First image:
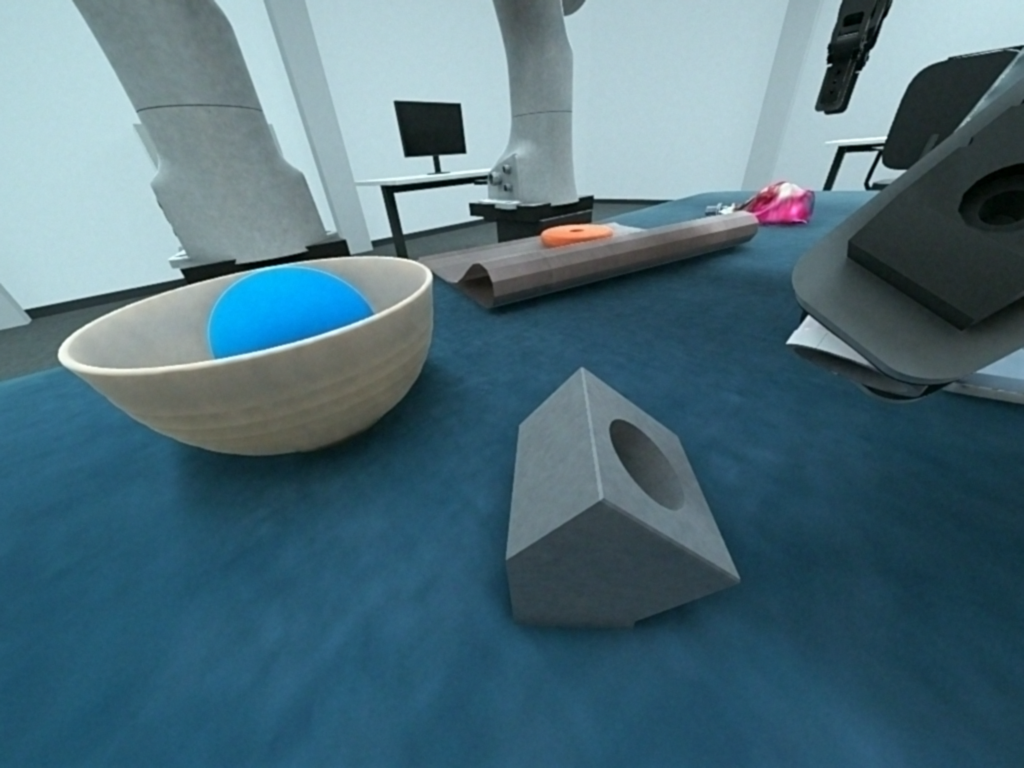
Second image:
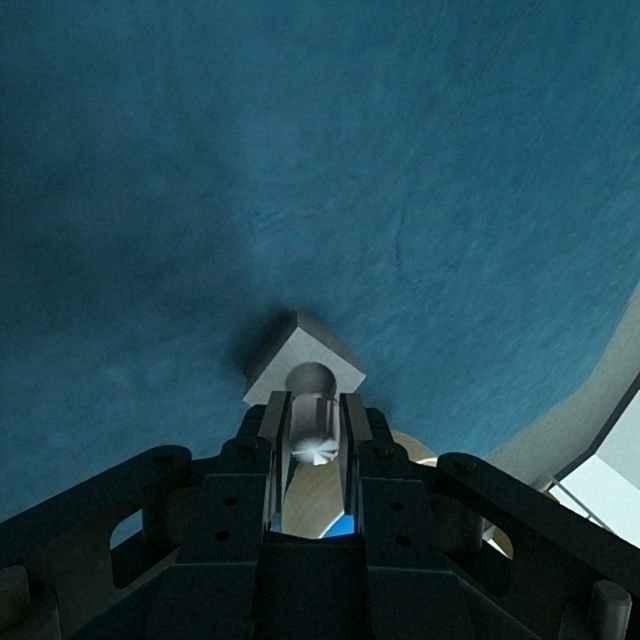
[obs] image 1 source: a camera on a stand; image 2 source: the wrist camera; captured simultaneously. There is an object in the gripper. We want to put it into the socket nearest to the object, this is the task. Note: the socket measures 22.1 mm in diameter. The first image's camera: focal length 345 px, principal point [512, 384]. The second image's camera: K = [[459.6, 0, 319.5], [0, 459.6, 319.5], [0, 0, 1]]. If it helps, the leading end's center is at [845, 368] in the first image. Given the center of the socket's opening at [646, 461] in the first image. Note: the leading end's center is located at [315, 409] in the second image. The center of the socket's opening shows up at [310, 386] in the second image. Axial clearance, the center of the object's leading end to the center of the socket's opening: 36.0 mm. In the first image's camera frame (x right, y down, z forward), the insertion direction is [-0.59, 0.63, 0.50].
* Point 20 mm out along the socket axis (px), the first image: [731, 405]
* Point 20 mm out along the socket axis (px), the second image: [312, 404]
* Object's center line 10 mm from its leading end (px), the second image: [314, 431]
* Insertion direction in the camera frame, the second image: [-0.05, -0.20, 0.98]
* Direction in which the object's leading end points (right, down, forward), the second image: [0.02, -0.55, 0.83]
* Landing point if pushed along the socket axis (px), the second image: [311, 376]
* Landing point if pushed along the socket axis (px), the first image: [659, 481]
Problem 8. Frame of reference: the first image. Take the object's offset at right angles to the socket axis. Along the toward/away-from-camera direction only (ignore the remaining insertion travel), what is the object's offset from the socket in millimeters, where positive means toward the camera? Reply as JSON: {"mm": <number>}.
{"mm": 1.0}
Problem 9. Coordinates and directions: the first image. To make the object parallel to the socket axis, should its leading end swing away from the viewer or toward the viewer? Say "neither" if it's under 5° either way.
Away
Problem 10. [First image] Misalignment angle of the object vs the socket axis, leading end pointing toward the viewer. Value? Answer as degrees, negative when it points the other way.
+7
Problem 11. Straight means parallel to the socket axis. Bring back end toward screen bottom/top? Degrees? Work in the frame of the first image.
Toward screen bottom, 22°
